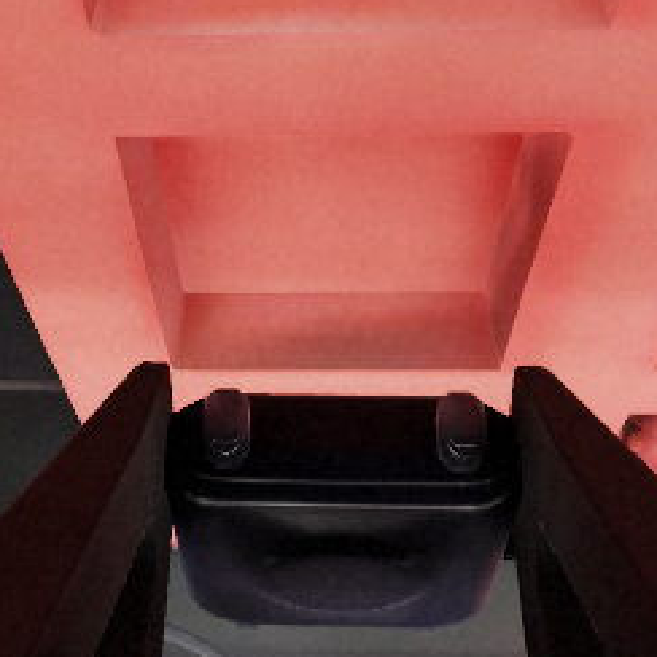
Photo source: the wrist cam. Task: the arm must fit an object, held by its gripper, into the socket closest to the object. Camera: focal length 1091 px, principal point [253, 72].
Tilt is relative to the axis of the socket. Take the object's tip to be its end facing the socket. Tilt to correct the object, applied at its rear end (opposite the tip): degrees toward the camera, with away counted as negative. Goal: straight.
-6°

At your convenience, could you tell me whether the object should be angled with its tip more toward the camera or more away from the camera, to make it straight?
Toward

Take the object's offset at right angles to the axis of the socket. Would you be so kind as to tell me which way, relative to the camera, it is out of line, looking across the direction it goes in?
Toward the camera
